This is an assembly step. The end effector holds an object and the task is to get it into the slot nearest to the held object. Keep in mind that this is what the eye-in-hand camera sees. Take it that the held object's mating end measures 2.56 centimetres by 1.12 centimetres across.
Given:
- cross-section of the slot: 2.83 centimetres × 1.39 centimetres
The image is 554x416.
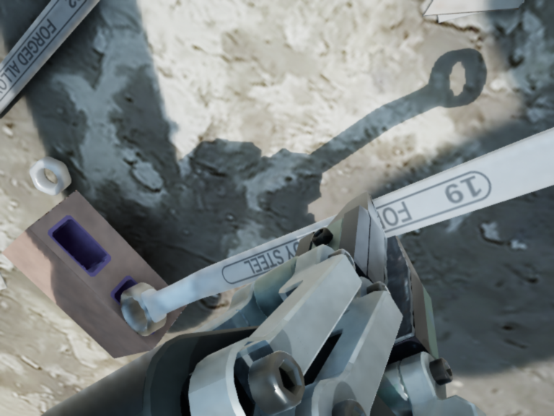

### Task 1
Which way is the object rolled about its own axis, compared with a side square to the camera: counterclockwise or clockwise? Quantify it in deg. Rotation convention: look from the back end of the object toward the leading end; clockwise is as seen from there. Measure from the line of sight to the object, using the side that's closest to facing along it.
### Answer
counterclockwise, 9 degrees

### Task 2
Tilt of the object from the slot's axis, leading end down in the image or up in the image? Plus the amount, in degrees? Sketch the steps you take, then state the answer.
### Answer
Leading end at (132, 312)
50 mm back along its center line: (181, 295)
If it were straight, that would be at (180, 295)
The difference has a component of 0.4 px down in the image
At about 2.19 px/mm, that's 0.4 / 2.19 = 0.2 mm
Its back end leans asin(0.2 / 50) = 0° that way
=> 0 degrees

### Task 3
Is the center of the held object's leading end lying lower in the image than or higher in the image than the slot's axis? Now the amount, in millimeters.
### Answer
lower, 2.5 mm

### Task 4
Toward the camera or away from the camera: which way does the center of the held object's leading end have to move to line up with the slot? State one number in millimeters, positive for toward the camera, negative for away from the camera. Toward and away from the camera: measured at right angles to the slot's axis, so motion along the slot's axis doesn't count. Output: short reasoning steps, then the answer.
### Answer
Leading end at (132, 312), slot at (139, 305)
Gap along the axis ≈ 0.6 mm
Pushed straight in, it lands at (131, 313)
Its miss has a component of 10.3 px toward the camera
Scale that way ≈ 1.76 px/mm
Offset = 10.3 / 1.76 = 5.9 mm
=> -5.9

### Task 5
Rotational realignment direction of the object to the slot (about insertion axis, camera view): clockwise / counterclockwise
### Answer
counterclockwise

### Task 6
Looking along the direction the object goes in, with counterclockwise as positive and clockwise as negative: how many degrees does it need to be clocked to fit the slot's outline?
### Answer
20°
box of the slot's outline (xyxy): [112, 277, 165, 332]
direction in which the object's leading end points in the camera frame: [-0.66, 0.31, 0.68]
